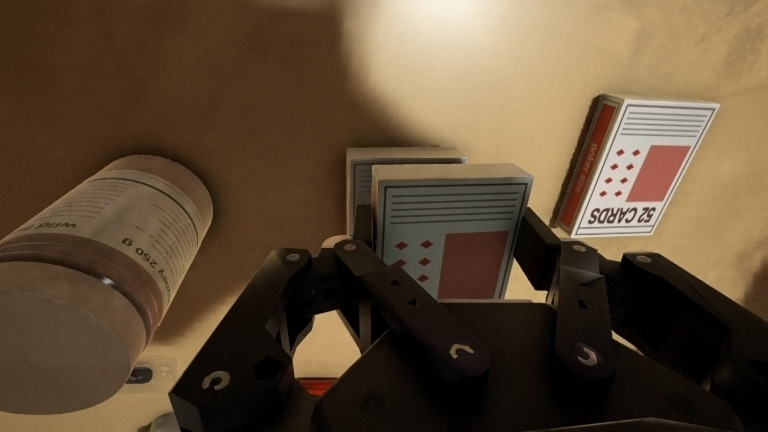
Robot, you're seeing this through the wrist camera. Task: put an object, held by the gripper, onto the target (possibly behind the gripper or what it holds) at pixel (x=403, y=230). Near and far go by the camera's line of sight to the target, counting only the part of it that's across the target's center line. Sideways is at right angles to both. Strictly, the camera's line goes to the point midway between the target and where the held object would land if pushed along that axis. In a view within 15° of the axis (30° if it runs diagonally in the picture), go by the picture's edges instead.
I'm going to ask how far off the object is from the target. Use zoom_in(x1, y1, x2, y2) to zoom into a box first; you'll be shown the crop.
zoom_in(260, 50, 560, 350)
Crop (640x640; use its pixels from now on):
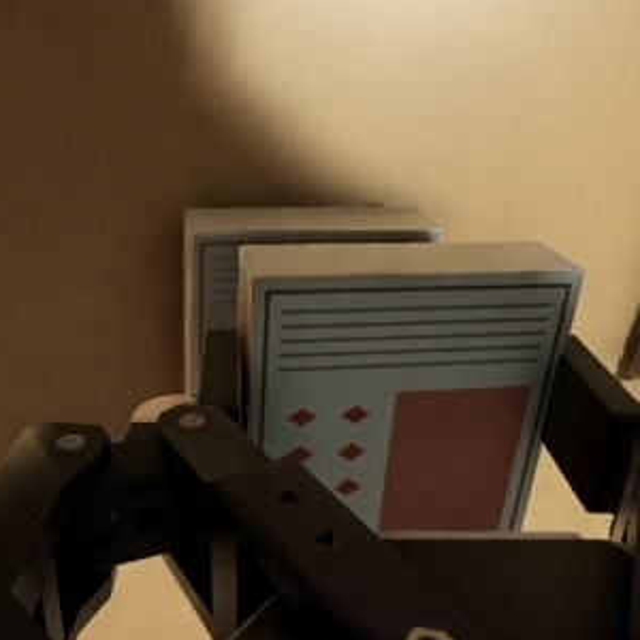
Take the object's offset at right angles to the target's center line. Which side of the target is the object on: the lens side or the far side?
the lens side
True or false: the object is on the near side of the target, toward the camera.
True
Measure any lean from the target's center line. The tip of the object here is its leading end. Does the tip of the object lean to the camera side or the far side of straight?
It leans to the far side, by 3°.
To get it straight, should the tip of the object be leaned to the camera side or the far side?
Lean it 3° to the camera side.
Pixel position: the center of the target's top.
(306, 384)
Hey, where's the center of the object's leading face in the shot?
(372, 426)
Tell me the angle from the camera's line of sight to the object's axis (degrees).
37
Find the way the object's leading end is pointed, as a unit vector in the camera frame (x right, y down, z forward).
[-0.15, -0.45, 0.88]
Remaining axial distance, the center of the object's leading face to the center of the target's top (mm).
35 mm
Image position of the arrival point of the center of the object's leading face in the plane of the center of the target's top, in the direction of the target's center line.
(335, 352)
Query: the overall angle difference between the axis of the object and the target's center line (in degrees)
3
